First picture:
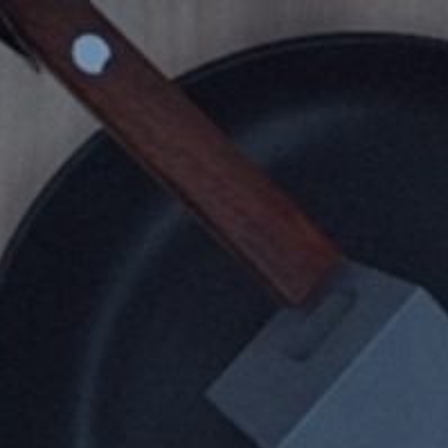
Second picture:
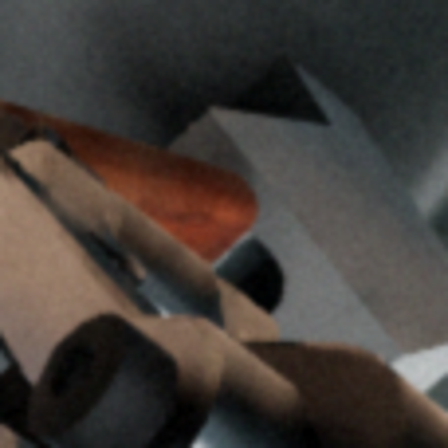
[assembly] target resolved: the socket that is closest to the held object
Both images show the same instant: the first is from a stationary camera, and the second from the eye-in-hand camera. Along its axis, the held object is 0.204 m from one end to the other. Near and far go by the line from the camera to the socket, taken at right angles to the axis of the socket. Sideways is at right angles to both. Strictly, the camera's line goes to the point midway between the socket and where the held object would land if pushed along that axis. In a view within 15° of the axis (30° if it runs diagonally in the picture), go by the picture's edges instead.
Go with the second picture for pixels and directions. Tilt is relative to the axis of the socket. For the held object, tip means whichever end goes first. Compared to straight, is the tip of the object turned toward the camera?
Yes
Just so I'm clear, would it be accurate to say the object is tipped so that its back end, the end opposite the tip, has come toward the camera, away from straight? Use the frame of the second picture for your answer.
No
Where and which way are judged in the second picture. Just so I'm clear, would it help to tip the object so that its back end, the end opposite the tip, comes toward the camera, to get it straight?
Yes
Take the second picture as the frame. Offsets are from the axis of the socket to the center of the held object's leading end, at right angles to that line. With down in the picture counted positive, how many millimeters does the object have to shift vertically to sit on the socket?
10.1 mm
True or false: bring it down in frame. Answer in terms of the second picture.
True
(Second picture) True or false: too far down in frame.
False
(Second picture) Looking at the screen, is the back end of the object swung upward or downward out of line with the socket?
upward
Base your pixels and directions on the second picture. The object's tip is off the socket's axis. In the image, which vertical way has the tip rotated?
Down
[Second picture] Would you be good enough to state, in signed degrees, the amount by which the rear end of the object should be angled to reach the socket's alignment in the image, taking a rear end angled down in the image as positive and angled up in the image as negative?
+7°
